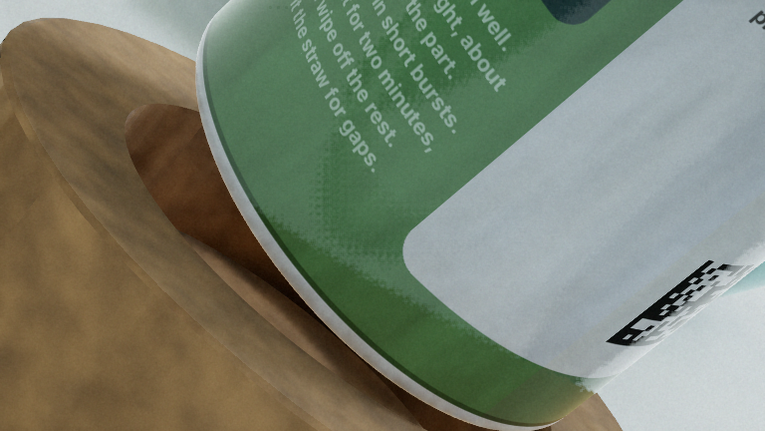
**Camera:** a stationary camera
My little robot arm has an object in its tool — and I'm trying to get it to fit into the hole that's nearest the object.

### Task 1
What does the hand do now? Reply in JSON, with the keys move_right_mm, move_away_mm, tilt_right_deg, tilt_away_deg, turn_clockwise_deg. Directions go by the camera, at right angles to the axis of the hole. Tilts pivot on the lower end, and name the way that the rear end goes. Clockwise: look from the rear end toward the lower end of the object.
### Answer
{"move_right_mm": 0.3, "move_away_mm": 1.1, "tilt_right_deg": -10, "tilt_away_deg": 11, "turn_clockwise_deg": 0}

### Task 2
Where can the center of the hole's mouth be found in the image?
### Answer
(342, 276)

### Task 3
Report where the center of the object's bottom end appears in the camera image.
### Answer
(385, 219)

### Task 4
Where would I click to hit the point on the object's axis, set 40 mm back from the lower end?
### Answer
(621, 18)

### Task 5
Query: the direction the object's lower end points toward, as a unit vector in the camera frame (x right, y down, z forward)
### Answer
[-0.69, 0.59, 0.43]

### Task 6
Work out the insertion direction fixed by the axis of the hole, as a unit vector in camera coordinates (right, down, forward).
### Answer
[-0.61, 0.75, 0.26]

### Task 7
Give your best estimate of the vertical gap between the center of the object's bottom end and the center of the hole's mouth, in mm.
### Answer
9.4 mm

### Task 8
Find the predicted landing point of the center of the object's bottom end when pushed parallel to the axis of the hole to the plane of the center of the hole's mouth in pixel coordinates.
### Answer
(338, 277)
